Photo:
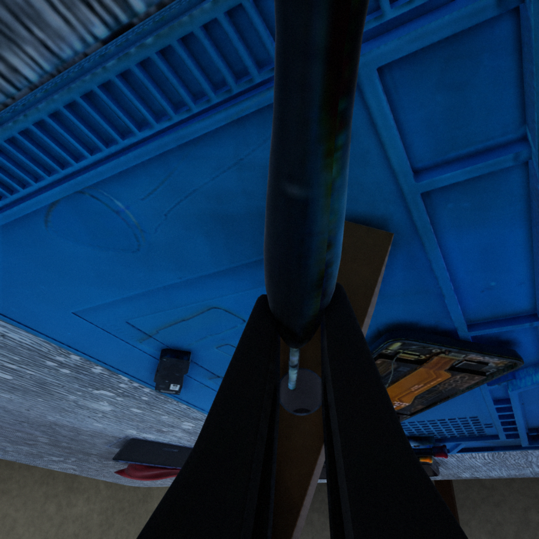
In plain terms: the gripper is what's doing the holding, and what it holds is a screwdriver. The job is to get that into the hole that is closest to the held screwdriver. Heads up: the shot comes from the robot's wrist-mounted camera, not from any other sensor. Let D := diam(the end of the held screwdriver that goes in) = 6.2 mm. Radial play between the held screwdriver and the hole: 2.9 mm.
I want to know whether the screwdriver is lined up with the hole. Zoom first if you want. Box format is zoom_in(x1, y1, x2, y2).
zoom_in(240, 330, 350, 440)
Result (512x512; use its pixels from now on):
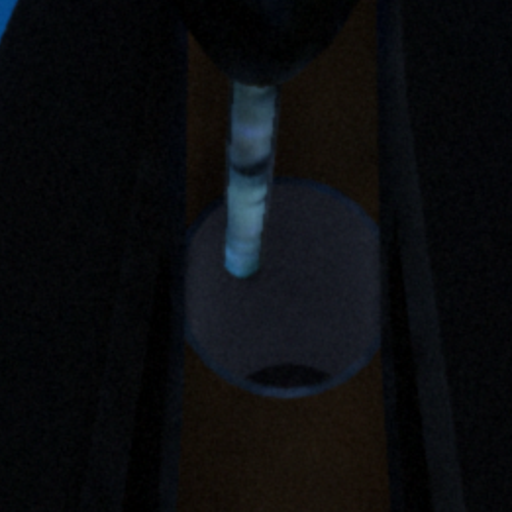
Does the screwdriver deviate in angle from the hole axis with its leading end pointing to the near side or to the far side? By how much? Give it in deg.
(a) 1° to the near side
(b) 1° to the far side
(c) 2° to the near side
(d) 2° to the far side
d
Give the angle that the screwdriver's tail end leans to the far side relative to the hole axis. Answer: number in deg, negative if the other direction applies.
-2
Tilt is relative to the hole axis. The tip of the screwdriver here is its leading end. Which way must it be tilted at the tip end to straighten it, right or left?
right
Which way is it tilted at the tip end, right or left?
left
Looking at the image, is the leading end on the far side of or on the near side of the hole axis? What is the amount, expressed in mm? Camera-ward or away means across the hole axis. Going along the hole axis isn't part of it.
1 mm to the far side
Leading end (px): (241, 271)
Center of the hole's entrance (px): (284, 283)
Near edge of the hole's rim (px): (292, 388)
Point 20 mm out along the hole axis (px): (278, 152)
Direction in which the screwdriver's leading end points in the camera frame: [0.02, 0.54, 0.84]
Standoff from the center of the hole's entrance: 1 mm
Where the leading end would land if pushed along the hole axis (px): (241, 276)
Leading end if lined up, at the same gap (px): (283, 278)
